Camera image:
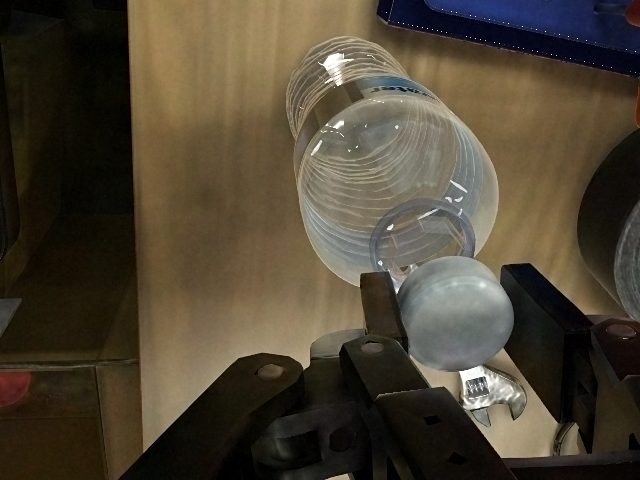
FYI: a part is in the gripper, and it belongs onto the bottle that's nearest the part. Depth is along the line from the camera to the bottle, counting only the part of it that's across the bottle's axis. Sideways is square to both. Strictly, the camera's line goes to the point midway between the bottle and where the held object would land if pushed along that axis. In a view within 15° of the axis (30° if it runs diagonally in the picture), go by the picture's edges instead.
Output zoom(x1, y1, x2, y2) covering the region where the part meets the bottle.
zoom(320, 170, 520, 370)
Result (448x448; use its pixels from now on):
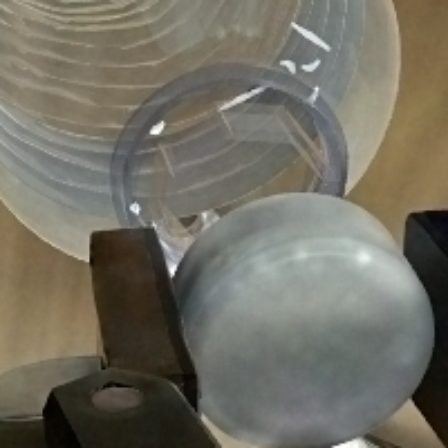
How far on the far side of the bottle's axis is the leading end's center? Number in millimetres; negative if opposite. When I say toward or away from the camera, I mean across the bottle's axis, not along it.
3
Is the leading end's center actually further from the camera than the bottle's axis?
Yes
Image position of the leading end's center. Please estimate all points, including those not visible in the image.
(286, 299)
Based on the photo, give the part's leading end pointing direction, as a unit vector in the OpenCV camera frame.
[-0.05, -0.48, 0.88]
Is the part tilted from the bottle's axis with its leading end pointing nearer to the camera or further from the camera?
Nearer
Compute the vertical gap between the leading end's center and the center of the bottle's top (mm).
16
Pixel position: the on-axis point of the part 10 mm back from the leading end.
(307, 353)
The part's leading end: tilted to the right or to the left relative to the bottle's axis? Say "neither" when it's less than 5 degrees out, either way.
neither
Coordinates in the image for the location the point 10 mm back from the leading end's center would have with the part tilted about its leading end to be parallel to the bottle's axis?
(309, 350)
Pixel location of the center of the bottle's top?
(248, 209)
